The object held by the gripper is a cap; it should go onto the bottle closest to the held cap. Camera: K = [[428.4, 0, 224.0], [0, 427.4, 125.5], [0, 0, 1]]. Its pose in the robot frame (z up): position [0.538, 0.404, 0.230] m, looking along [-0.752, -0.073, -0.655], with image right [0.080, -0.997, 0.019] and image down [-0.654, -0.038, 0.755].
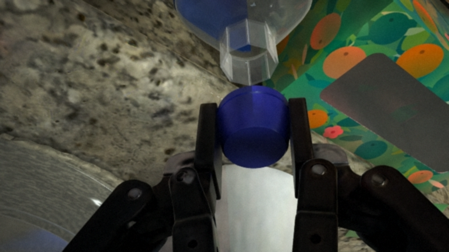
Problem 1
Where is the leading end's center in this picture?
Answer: (253, 111)
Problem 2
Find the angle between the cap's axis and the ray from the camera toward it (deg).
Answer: 43°
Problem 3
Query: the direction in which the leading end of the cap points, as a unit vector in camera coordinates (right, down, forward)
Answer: [0.02, -0.71, 0.71]
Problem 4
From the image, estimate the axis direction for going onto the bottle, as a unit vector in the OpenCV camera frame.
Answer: [-0.02, -0.76, 0.66]
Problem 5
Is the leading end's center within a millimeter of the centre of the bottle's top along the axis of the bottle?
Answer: no
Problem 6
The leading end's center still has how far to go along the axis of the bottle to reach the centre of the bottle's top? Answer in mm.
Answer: 19.4 mm
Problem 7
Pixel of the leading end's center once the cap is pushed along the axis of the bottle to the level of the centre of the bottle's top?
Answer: (250, 81)
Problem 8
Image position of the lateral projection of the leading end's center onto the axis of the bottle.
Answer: (251, 95)
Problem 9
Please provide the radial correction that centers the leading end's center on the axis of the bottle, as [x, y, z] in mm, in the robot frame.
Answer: [9.9, 2.0, 0.0]
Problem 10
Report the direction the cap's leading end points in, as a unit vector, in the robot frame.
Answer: [-0.07, -0.04, -1.00]
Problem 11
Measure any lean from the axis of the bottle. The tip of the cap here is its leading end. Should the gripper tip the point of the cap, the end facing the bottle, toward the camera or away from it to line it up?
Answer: Toward the camera
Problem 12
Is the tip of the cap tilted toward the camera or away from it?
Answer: away
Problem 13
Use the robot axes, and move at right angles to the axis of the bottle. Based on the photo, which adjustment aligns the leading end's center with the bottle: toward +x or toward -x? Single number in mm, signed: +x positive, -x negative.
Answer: +9.9
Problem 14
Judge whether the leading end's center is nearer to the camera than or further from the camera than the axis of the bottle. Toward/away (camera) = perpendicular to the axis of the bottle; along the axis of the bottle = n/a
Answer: further
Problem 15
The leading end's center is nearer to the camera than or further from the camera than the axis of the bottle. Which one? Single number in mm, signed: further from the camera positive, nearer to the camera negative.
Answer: +10.1
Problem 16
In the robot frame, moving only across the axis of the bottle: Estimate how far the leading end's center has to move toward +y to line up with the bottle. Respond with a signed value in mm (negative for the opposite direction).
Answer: +2.0
